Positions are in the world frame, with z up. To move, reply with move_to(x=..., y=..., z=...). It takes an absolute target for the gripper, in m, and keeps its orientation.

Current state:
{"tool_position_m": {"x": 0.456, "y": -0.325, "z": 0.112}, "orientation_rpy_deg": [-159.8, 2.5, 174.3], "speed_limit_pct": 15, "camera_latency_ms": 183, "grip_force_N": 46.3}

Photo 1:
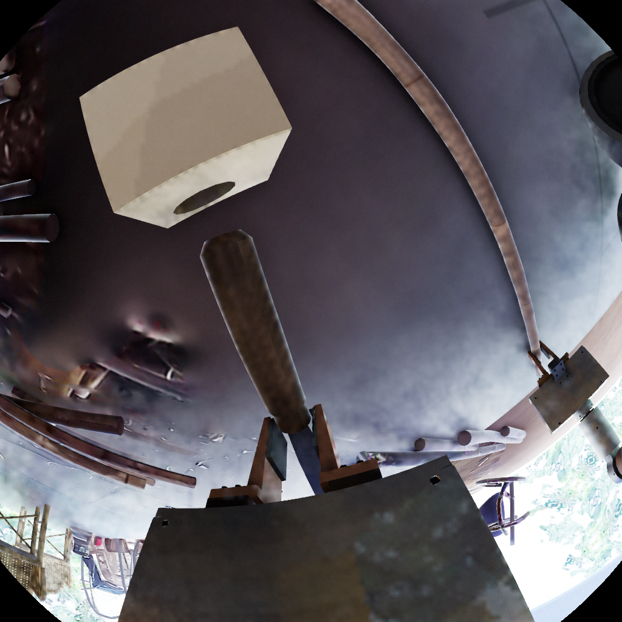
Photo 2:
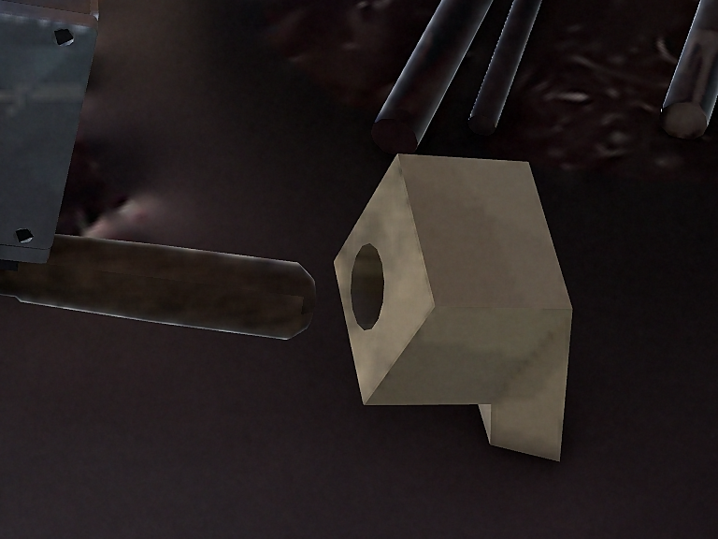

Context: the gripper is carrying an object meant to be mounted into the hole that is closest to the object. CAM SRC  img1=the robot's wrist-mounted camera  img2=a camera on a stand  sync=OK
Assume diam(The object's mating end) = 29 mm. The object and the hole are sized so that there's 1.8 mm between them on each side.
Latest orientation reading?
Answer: [-159.8, 2.5, 174.3]

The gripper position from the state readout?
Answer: {"x": 0.456, "y": -0.325, "z": 0.112}
